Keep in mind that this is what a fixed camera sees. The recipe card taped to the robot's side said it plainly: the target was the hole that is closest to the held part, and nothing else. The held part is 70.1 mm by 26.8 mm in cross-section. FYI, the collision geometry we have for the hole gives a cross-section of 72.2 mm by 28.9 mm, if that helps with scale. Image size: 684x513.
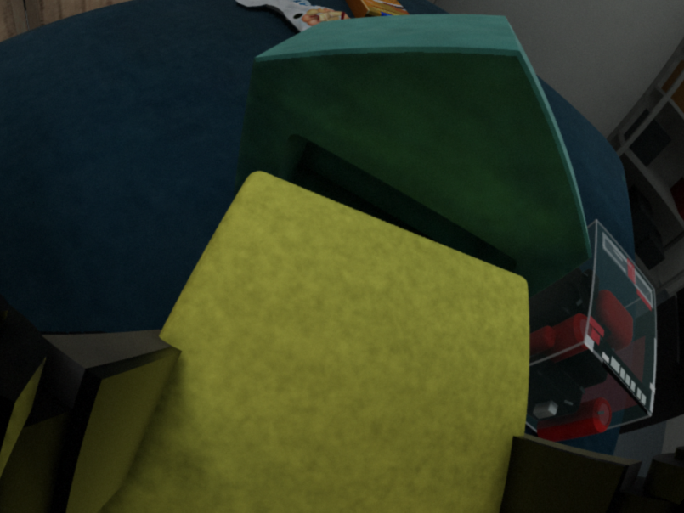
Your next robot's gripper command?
Tilt the held part's back end 9 degrees left and 4 degrees closer to the camera, pivoting on its leading end. Shift the held part 1.1 mm left and 6.9 mm farther from the camera. Then slide it straight in.
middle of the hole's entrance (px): (390, 230)
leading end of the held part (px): (385, 254)
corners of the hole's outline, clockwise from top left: (290, 130), (521, 263), (461, 303), (271, 197)
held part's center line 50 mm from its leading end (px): (328, 471)
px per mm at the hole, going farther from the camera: 2.3
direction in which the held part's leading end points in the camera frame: [0.28, -0.70, 0.66]
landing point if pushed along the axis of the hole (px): (400, 215)
